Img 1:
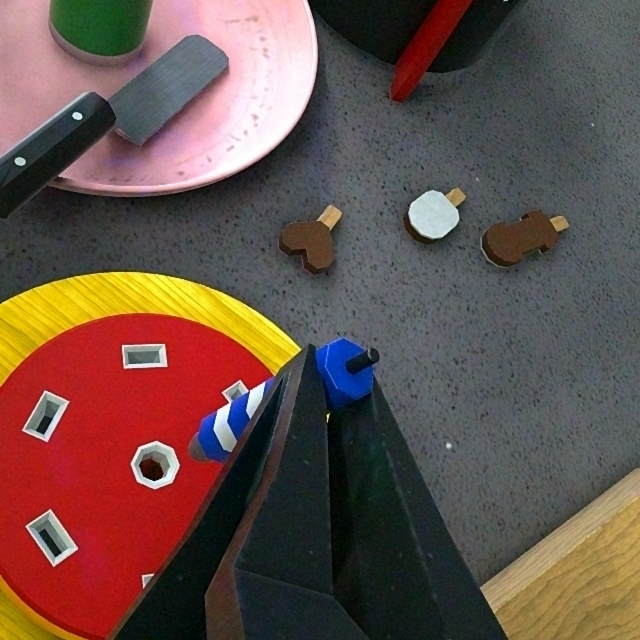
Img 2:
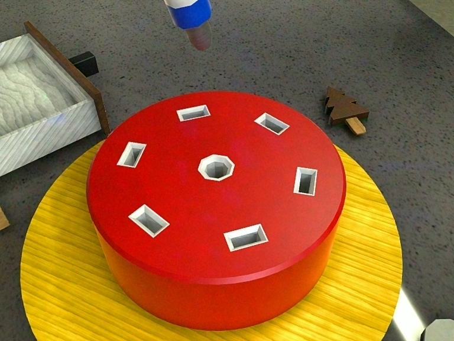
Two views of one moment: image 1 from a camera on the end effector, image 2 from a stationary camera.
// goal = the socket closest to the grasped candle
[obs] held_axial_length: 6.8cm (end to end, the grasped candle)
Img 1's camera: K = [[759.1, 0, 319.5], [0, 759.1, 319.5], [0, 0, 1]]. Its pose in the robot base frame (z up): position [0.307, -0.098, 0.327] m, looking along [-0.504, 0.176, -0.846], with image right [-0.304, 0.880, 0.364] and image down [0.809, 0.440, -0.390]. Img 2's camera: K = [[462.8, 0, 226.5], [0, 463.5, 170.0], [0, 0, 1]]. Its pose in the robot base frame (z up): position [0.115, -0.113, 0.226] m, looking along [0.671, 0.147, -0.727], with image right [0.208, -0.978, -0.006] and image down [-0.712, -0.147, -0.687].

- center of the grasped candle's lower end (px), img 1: (197, 450)
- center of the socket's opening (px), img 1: (155, 464)
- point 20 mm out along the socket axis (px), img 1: (168, 448)
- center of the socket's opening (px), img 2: (216, 167)
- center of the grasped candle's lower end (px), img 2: (204, 45)
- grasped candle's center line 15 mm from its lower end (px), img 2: (189, 6)
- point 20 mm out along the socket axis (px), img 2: (214, 130)
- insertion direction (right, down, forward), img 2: [0.01, 0.69, 0.73]
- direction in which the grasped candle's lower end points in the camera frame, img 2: [0.27, 0.59, 0.76]
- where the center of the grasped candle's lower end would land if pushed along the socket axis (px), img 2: (209, 153)
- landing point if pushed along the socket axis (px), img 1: (159, 491)
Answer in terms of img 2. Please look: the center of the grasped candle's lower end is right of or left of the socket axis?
left
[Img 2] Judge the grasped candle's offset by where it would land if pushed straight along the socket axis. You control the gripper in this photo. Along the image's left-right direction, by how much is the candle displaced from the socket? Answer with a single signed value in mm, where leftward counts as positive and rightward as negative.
+3 mm
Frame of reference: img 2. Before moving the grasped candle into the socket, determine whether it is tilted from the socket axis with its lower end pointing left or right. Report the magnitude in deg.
right, 15.3°
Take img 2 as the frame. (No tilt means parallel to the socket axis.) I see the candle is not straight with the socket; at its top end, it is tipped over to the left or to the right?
It is tipped to the left.
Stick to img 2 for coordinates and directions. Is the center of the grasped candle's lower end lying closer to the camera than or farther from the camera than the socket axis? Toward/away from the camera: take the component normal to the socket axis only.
farther
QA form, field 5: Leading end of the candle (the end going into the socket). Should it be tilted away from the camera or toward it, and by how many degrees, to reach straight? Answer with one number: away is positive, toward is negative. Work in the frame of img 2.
-4.5°
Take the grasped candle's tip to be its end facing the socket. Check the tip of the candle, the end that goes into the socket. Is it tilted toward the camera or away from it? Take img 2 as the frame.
Away from it
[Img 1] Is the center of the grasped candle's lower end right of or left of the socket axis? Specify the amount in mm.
right, 2 mm
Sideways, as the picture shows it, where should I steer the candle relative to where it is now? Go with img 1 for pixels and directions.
Further left
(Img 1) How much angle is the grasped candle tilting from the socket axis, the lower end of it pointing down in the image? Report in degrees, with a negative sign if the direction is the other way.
+3.3
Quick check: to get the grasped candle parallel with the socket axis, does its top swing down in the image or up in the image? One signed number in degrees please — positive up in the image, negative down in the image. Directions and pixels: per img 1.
-3.3
